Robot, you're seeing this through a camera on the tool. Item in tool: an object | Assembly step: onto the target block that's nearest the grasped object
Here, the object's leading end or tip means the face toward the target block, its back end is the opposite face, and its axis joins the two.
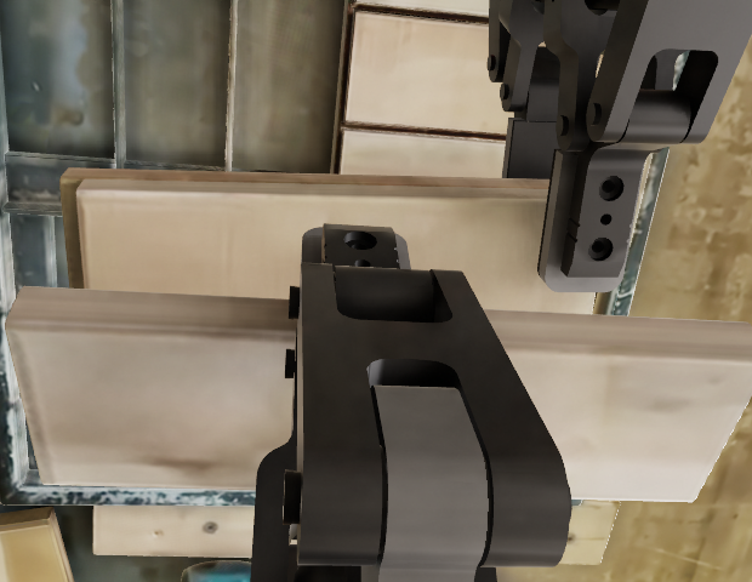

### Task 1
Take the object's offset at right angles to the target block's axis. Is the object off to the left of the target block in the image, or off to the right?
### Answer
It's off to the right.

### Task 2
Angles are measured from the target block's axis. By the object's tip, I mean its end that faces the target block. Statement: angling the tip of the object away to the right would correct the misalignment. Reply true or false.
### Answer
false

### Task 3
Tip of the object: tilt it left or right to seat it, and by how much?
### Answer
Left by 8°

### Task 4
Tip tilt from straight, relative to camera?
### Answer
14° toward the camera.

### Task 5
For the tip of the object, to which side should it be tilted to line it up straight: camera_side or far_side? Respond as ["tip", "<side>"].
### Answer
["tip", "far_side"]

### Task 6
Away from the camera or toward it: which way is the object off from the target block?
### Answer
away
